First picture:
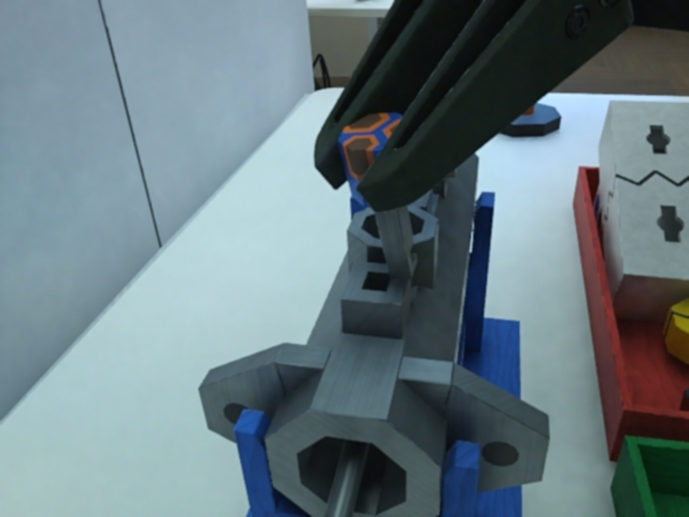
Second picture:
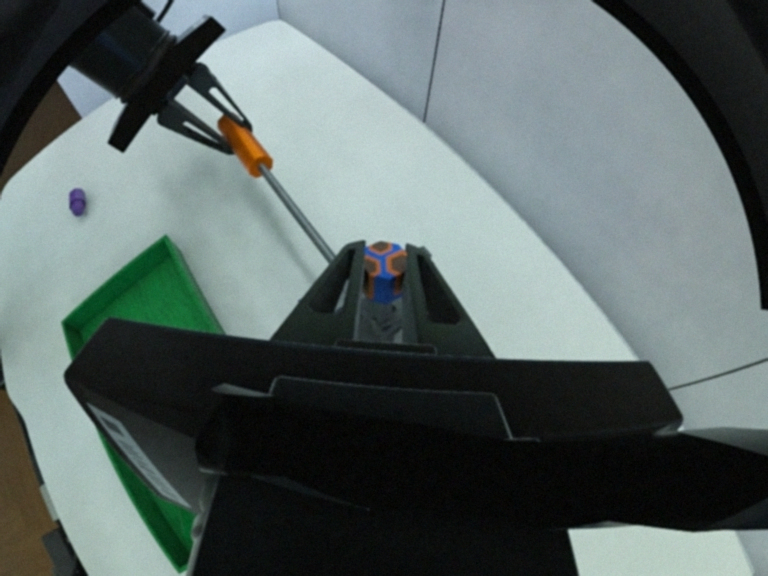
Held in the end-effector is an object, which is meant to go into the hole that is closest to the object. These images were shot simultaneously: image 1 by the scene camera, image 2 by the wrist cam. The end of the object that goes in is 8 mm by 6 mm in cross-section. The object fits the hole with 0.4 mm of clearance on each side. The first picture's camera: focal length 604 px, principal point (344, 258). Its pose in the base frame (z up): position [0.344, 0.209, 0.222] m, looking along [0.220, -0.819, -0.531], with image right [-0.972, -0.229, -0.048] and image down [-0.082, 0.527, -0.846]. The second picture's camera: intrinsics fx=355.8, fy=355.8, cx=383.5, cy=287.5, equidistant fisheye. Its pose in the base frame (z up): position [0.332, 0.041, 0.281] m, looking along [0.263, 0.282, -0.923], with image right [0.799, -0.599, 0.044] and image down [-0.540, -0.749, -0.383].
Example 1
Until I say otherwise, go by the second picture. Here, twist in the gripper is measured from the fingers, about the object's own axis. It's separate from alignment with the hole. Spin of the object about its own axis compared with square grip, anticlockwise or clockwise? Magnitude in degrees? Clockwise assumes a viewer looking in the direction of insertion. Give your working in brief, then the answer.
Across its lower end, its midline runs from (373, 323) to (385, 317)
Square in the fingers, that would run from (372, 320) to (386, 321)
So it's rolled about 35° anticlockwise
So: 35° anticlockwise
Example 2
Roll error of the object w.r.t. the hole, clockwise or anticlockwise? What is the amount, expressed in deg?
5° clockwise
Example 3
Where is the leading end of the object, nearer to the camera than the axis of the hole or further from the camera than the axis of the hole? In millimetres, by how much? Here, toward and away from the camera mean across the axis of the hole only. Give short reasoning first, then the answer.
The second picture: lower end at (379, 320), hole at (385, 306)
The first picture: lower end at (403, 269), hole at (376, 281)
Let g be the gap along the axis, d the offset away from the second picture's camera, and s the offset to the right in the second picture
s ≈ -1.9 mm
In the second picture it looks -6.6 mm out along the axis: 0.34 g + 0.94 d + 0.02 s = -6.6
In the first picture it looks 2.9 mm out along the axis: 0.83 g - 0.32 d + 0.46 s = 2.9
Solving: g = 1.6 mm, d = -7.6 mm
So: 7.6 mm nearer
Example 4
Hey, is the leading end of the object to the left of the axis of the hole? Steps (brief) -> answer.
Lower end at (379, 320), hole at (385, 306)
Gap along the axis ≈ 1.7 mm
Pushed straight in, it lands at (379, 321)
Its miss has a component of 4.2 px to the left
Scale that way ≈ 2.26 px/mm
Offset = 4.2 / 2.26 = 1.9 mm
So: yes
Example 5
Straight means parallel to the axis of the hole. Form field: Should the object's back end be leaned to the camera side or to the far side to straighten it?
The back end should be leaned 12° to the camera side.
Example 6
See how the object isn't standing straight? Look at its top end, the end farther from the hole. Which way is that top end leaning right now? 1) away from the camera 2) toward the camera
1
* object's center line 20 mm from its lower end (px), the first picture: (391, 209)
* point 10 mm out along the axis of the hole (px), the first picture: (376, 249)
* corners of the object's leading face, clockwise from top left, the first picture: (396, 259), (417, 260), (411, 280), (389, 279)
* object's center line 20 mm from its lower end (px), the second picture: (381, 295)
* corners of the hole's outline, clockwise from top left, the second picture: (373, 303), (385, 294), (397, 309), (385, 318)
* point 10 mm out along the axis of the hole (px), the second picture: (386, 298)
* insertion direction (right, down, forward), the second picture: [-0.04, 0.38, 0.92]
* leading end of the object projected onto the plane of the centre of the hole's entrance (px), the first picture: (403, 274)
